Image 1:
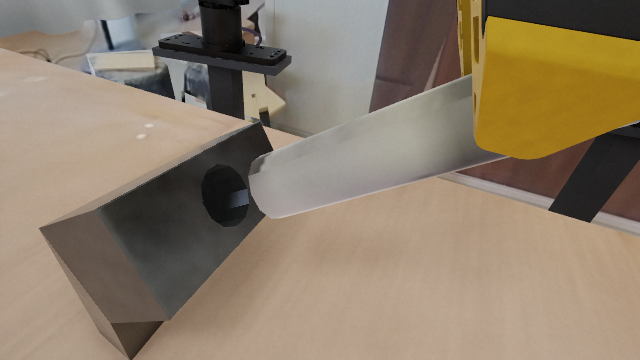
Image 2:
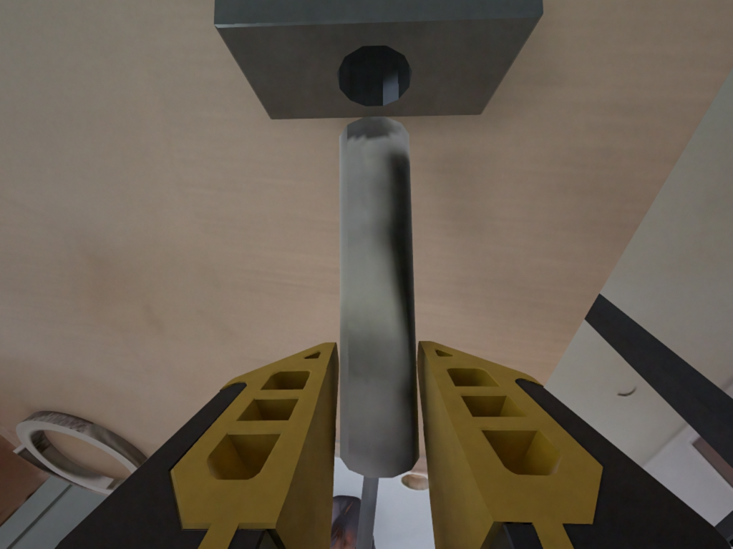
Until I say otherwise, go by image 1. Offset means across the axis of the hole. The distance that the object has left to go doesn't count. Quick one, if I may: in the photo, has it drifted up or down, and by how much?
Down, 2 mm

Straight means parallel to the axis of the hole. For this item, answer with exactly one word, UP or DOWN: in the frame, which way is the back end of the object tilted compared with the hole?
UP

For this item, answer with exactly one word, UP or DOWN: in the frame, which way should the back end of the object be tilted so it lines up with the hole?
DOWN
